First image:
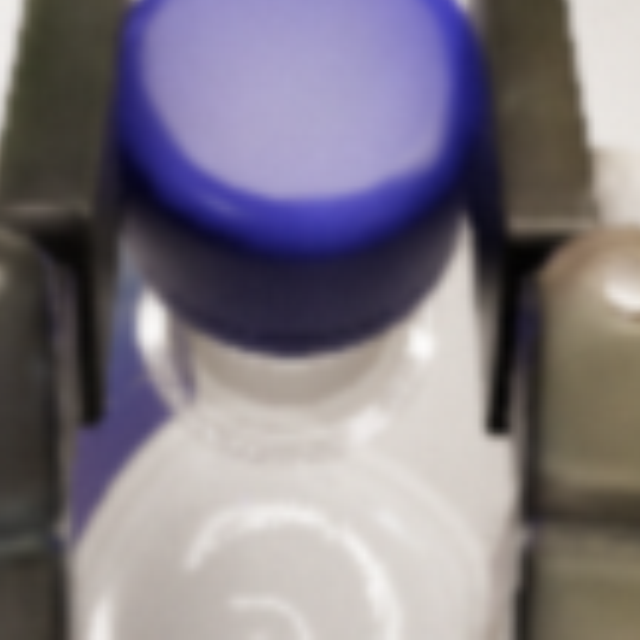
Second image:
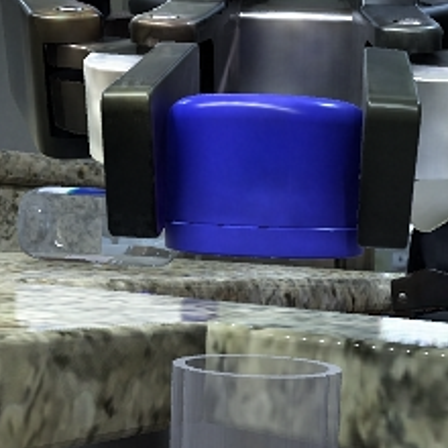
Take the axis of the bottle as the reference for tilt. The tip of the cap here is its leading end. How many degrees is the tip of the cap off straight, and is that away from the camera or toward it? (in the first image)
3°, toward the camera
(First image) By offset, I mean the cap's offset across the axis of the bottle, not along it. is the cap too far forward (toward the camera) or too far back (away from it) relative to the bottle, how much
too far forward, 3.0 mm
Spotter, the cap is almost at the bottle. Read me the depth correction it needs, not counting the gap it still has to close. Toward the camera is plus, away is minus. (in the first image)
-3.0 mm
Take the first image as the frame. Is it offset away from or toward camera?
Toward
